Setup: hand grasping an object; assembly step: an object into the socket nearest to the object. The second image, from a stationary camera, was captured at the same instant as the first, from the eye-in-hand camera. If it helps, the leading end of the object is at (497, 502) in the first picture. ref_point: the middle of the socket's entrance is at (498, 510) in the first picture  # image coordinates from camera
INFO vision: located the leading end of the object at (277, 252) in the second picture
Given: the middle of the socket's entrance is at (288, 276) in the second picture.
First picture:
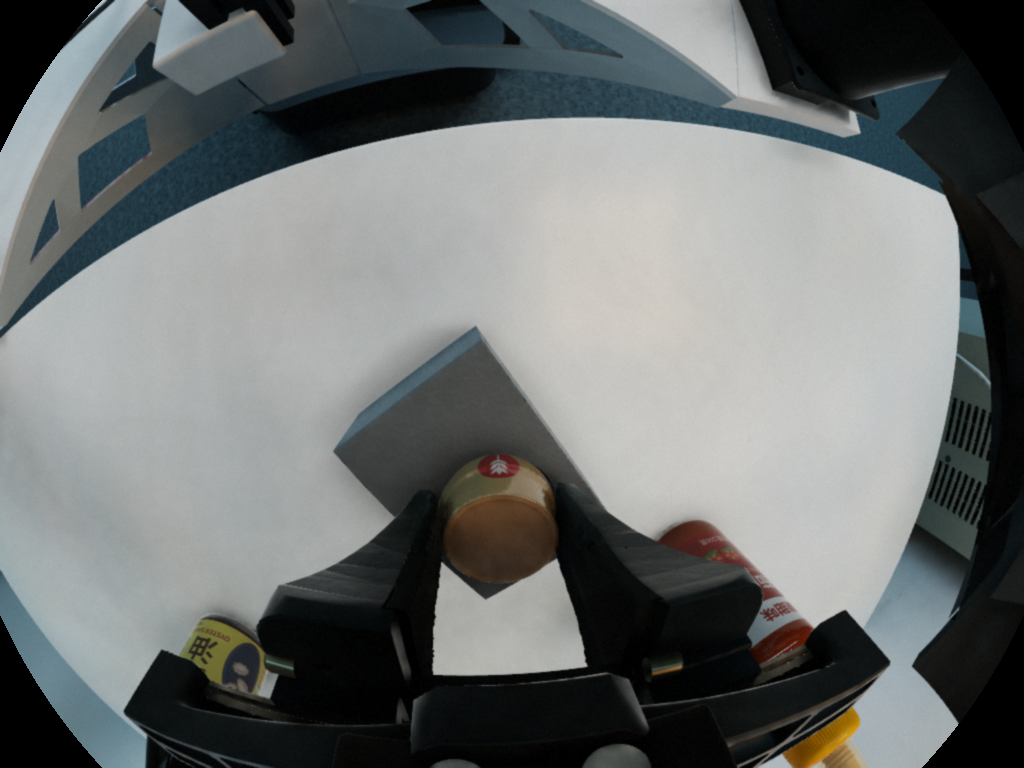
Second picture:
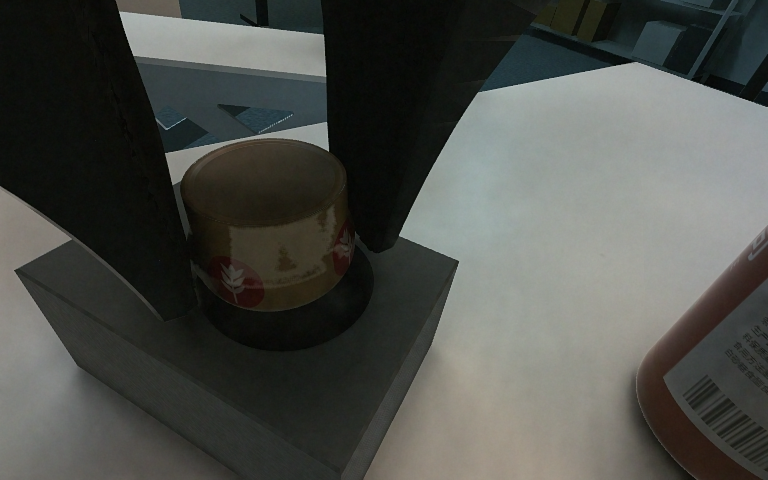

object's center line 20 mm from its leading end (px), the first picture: (501, 540)
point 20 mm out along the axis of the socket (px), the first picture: (506, 546)
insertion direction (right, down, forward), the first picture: [-0.14, -0.25, 0.96]
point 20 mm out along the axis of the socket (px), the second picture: (285, 207)
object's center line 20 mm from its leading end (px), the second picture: (267, 181)
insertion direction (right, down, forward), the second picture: [-0.12, 0.75, 0.65]
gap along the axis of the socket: 3.4 mm
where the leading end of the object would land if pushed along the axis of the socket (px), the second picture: (278, 262)
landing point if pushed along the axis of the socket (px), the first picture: (496, 497)

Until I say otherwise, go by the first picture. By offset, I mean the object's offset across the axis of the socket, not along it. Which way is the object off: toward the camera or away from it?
Toward the camera, 5.3 mm.

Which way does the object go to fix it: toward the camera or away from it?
Away from the camera, 5.3 mm.

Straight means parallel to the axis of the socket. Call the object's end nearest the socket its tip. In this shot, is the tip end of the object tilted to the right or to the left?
It's tilted to the right.

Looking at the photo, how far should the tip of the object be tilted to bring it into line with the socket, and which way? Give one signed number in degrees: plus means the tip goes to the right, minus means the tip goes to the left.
-3°

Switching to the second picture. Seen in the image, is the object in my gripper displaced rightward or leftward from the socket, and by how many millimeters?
Leftward, 2.2 mm

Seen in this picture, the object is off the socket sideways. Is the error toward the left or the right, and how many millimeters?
Toward the left, 2.2 mm
